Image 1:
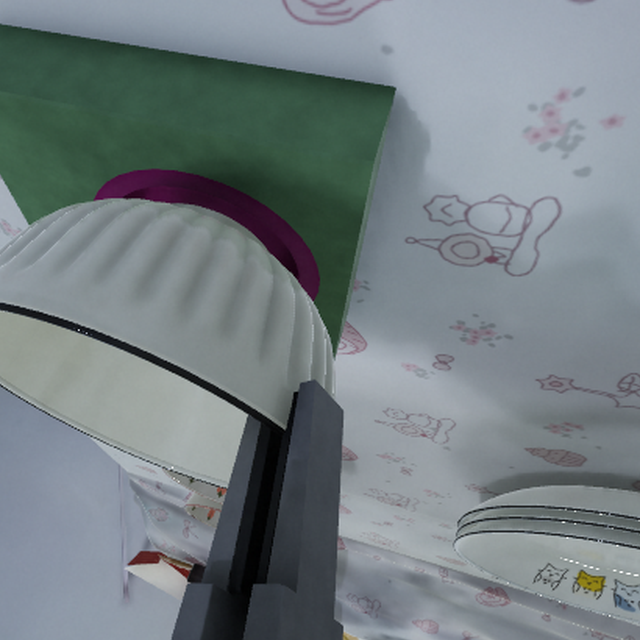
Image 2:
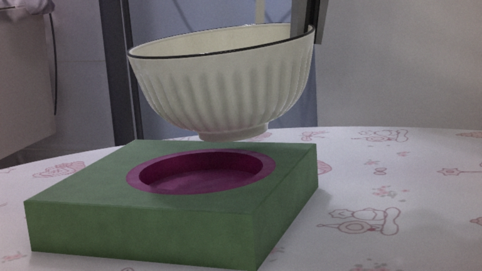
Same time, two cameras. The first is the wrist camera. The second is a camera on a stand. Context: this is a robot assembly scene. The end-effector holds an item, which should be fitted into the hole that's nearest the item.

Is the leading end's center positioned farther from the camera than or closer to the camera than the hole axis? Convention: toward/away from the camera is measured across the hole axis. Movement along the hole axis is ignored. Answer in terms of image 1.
Closer

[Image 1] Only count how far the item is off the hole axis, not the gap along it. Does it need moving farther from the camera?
Yes.

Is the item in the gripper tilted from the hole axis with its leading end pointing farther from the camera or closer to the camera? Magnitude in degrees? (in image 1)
3 degrees closer

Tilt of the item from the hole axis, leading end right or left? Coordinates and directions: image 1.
Right

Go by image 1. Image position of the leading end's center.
(209, 250)

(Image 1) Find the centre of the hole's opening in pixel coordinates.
(203, 257)

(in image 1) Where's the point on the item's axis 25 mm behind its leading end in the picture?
(179, 312)

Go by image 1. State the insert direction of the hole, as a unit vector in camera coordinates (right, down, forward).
[0.33, -0.84, 0.44]

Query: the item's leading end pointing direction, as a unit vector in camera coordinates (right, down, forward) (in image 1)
[0.36, -0.84, 0.40]

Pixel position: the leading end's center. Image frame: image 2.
(233, 132)

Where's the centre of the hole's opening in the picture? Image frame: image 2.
(201, 169)

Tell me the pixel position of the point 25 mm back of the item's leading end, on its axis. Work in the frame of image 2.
(228, 95)

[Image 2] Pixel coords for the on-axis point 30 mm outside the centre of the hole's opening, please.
(196, 123)

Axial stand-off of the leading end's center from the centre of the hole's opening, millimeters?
16.5 mm

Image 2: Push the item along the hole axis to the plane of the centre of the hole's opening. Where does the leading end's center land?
(235, 155)

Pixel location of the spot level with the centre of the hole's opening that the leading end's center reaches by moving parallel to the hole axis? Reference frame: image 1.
(225, 213)
